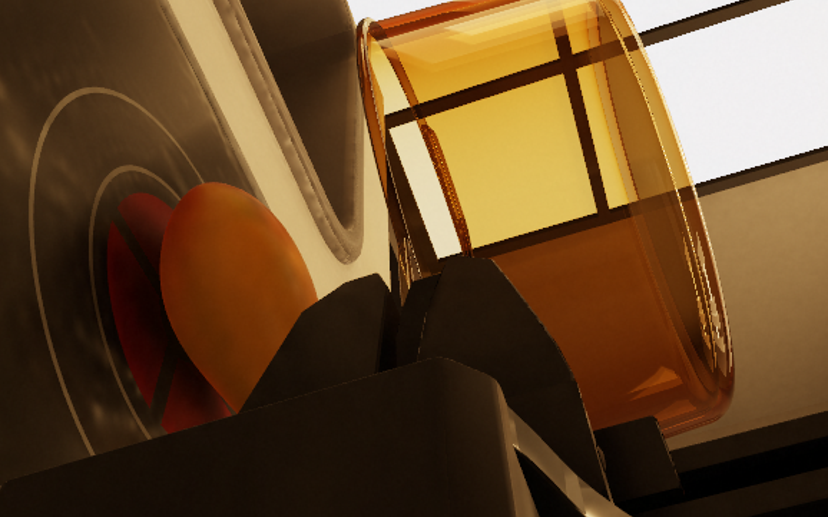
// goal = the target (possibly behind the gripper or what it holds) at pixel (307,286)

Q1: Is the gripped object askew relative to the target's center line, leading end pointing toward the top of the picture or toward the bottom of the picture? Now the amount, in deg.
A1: Down, 0.9°
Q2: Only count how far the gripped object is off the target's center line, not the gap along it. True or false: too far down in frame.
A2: True
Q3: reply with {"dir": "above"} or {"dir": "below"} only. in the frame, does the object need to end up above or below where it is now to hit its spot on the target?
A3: {"dir": "above"}
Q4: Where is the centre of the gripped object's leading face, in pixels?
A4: x=441, y=257
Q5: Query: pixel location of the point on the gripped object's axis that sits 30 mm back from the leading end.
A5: x=609, y=205
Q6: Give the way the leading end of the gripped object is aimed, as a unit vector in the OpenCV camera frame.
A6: [-0.94, 0.29, 0.18]
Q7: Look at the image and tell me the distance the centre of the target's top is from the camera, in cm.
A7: 16.6 cm
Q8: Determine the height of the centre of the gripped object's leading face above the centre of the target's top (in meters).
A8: 0.025 m
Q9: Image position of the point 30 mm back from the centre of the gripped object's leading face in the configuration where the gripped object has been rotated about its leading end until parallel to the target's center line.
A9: x=610, y=208
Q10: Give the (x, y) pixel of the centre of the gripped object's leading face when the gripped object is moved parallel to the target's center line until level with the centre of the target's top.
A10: x=308, y=296
